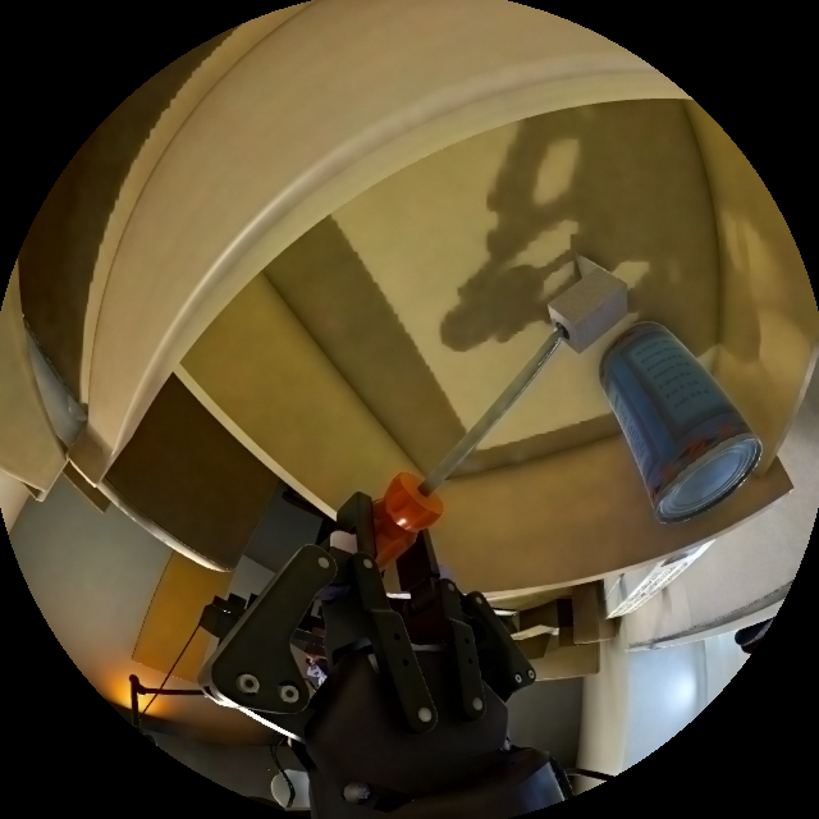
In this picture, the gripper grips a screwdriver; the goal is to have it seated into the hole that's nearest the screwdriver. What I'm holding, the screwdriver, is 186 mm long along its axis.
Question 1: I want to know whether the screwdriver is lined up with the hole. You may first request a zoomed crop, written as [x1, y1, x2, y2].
[490, 270, 620, 400]
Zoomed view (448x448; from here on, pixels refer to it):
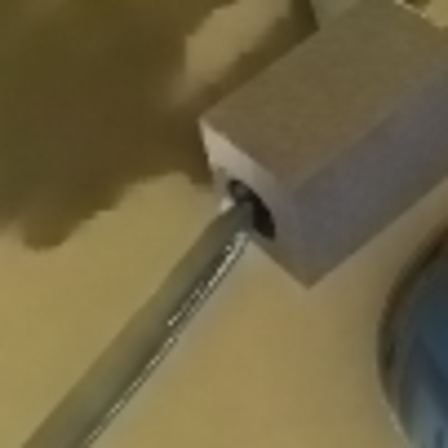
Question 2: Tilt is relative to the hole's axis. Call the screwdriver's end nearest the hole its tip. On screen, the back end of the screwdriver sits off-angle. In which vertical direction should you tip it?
Up
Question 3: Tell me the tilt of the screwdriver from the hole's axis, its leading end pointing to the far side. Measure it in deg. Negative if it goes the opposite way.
1
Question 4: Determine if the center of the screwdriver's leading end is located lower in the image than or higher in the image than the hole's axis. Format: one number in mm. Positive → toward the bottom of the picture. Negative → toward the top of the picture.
-0.5
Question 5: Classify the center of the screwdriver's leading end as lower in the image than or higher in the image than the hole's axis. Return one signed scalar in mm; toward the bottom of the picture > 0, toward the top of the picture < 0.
-0.5
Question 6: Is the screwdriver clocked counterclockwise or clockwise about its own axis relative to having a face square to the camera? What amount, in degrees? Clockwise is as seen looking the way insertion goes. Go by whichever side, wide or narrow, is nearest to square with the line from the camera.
Unclear from this view: probably between 4 deg counterclockwise and 52 deg counterclockwise. A closer look or another angle would help.
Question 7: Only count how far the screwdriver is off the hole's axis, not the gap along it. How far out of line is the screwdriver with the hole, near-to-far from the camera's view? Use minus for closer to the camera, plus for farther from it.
-4.0 mm
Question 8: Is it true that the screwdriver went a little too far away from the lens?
No
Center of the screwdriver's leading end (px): x=251, y=205
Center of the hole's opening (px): x=251, y=209
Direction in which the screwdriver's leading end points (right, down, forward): [0.64, -0.75, -0.17]
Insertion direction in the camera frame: [0.79, -0.58, -0.21]
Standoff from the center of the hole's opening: 1.3 mm
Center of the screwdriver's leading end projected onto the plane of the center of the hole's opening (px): x=258, y=199
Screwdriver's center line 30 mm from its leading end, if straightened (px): x=79, y=332
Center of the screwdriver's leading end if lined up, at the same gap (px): x=245, y=214
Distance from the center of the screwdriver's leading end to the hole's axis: 4.1 mm
